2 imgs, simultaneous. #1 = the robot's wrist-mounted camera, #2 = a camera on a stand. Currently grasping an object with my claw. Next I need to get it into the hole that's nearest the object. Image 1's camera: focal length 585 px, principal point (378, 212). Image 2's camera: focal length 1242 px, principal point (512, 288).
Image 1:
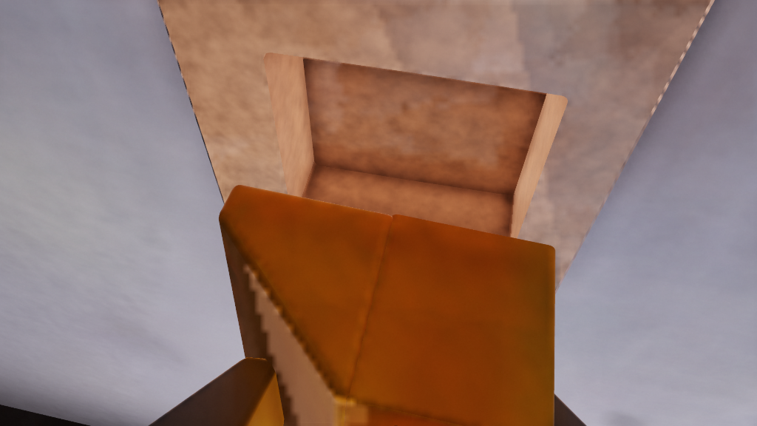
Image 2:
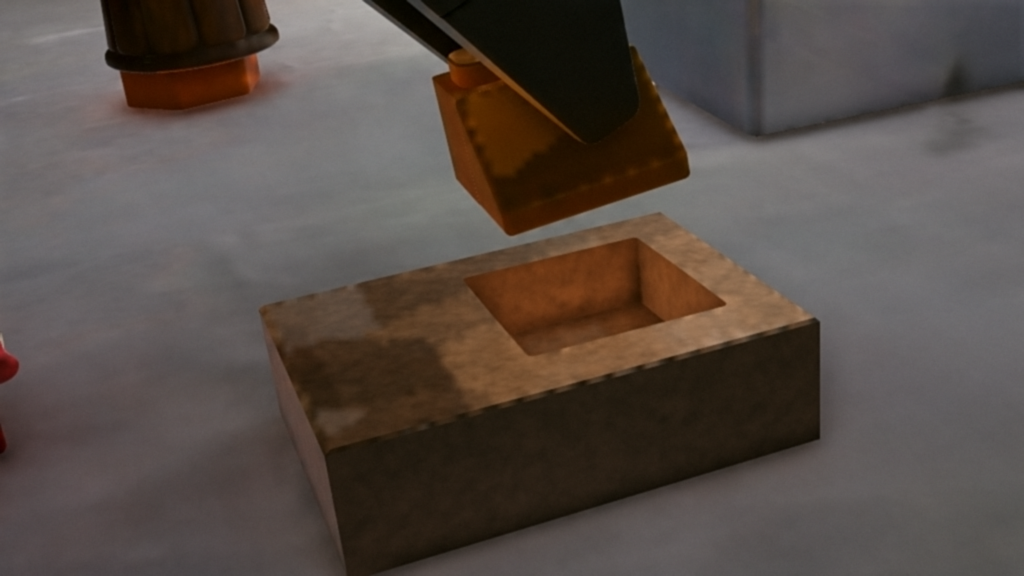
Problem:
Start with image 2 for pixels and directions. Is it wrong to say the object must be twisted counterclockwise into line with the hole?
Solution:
No
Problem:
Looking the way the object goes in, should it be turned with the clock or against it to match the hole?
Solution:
Against it
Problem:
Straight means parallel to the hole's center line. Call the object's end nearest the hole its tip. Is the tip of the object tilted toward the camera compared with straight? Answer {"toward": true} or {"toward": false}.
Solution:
{"toward": false}
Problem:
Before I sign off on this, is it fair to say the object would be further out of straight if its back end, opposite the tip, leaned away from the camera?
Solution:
No
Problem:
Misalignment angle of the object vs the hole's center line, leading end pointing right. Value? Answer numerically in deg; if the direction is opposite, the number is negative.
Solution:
5.9
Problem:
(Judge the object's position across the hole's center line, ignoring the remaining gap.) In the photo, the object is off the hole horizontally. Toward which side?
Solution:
The left side
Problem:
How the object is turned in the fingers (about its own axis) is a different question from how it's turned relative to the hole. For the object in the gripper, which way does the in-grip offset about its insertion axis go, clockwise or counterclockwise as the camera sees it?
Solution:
clockwise
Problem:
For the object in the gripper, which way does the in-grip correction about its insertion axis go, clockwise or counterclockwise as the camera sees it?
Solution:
counterclockwise
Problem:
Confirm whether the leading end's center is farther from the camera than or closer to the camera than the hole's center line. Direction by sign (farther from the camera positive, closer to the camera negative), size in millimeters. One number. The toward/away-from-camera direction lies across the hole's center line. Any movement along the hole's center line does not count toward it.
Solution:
0
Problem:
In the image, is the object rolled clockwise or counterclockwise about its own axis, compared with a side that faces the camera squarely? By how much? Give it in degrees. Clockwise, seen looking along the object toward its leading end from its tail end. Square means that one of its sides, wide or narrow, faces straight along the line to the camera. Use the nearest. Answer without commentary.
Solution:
16.2 degrees counterclockwise
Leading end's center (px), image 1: (379, 303)
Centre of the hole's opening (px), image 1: (404, 173)
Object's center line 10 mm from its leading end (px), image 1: (360, 381)
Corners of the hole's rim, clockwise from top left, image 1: (262, 51), (570, 95), (507, 263), (293, 226)
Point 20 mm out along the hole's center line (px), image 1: (375, 298)
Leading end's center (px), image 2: (567, 178)
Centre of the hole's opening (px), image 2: (588, 291)
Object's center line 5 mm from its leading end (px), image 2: (561, 151)
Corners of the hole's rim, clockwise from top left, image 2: (460, 278), (637, 236), (729, 304), (529, 357)
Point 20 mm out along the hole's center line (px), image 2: (579, 185)
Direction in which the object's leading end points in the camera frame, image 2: [0.20, 0.87, 0.45]
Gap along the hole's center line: 21 mm
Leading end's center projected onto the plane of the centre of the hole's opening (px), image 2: (577, 292)
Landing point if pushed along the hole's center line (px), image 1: (409, 166)
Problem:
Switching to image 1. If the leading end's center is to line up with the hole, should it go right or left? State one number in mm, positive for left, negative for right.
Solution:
1
